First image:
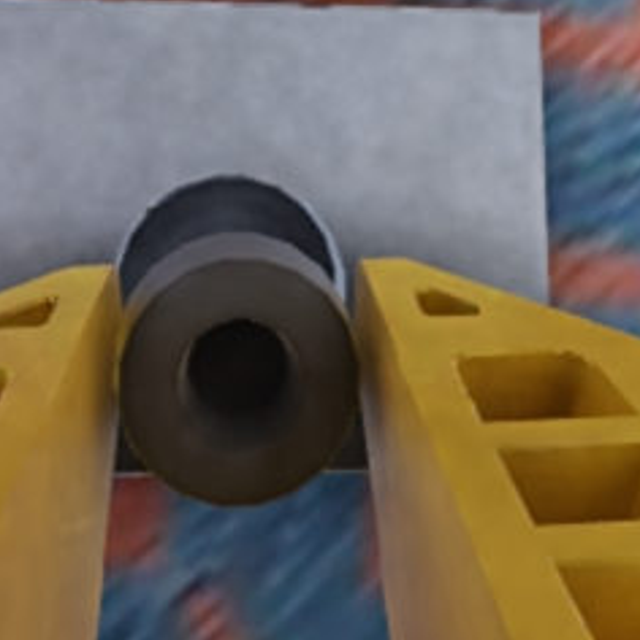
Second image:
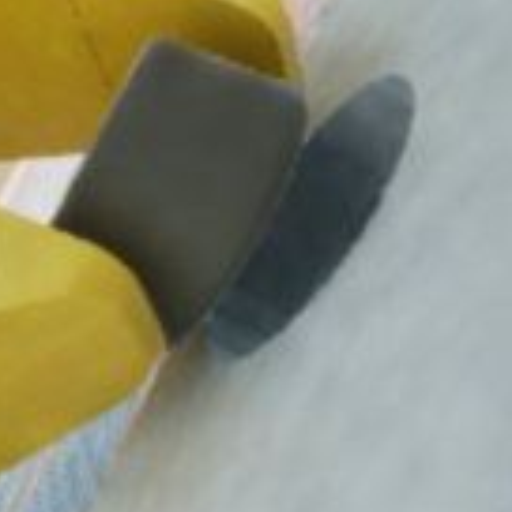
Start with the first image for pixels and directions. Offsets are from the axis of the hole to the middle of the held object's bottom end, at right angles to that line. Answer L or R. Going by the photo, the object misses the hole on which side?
R
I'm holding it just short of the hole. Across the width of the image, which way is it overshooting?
To the right.
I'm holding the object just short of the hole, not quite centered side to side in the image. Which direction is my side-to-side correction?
Leftward.
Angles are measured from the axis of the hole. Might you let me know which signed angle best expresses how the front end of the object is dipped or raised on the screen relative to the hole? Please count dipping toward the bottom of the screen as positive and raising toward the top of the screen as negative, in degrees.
-4.2°
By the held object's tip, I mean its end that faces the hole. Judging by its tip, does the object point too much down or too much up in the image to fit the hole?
up
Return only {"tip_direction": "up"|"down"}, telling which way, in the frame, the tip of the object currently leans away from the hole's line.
{"tip_direction": "up"}
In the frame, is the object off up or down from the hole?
down
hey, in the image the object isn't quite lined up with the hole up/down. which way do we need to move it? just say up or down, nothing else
up
